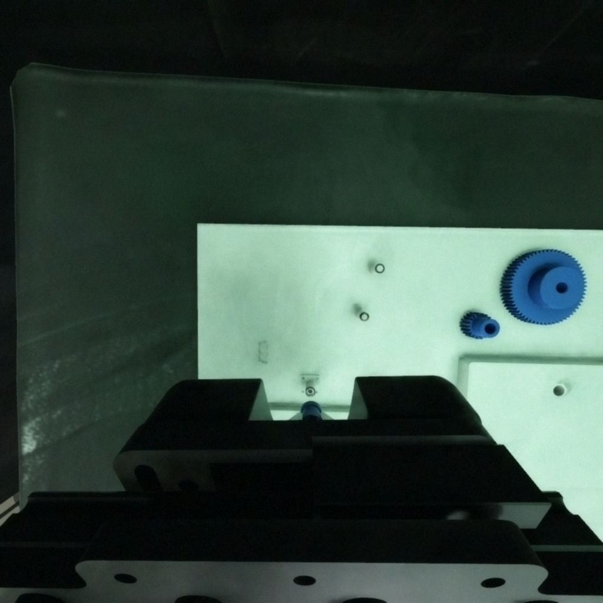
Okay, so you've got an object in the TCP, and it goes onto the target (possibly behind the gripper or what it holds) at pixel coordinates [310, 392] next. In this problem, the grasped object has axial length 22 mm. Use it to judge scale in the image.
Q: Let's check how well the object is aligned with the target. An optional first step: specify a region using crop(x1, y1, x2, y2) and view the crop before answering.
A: crop(250, 350, 350, 450)
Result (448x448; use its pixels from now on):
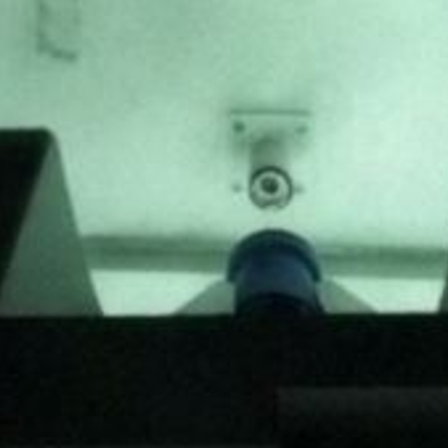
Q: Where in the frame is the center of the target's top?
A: [270, 190]
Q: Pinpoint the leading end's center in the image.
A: [273, 270]
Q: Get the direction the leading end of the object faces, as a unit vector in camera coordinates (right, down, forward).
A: [0.03, -0.15, 0.99]
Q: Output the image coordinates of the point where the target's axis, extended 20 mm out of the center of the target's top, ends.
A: [273, 244]
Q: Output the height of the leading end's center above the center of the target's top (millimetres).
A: 35.6 mm
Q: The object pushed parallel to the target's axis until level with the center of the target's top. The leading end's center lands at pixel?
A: [269, 169]
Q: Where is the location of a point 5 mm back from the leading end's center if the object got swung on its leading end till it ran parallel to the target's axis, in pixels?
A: [274, 288]
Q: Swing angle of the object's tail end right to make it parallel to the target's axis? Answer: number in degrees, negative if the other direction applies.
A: 1
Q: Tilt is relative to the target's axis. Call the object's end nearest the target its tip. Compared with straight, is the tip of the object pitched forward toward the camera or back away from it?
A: The tip is pitched forward toward the camera.
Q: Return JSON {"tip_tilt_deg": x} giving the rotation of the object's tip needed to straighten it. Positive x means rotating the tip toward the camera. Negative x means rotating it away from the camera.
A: {"tip_tilt_deg": -5}
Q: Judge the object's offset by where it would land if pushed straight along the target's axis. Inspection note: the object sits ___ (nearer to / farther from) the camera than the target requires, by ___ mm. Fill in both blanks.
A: Nearer to, 4.0 mm
